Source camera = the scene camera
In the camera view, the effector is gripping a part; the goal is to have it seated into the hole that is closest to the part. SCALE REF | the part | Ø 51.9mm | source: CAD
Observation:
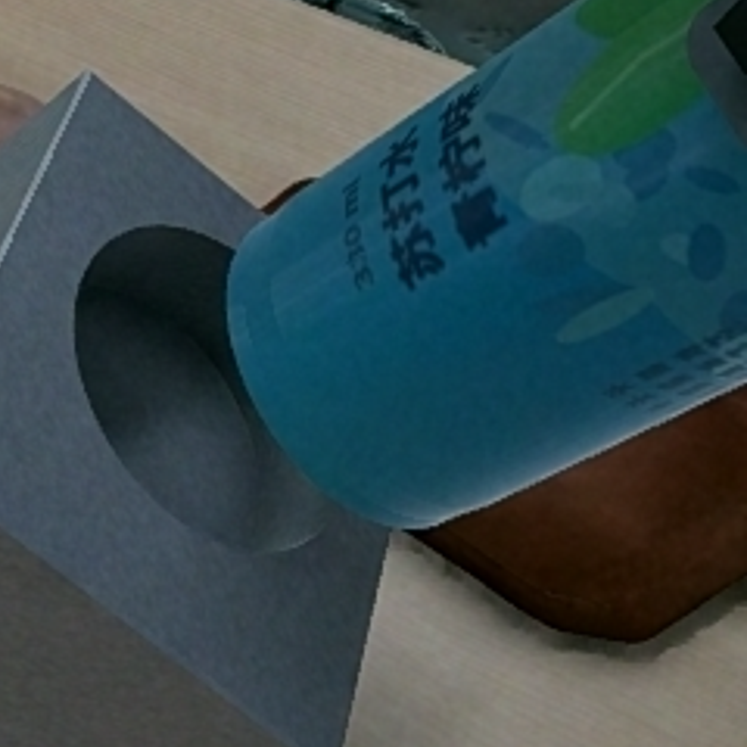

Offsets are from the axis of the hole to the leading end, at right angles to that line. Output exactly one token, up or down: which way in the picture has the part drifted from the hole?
down

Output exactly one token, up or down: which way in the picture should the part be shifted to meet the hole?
up

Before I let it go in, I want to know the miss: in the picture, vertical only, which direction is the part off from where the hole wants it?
Down
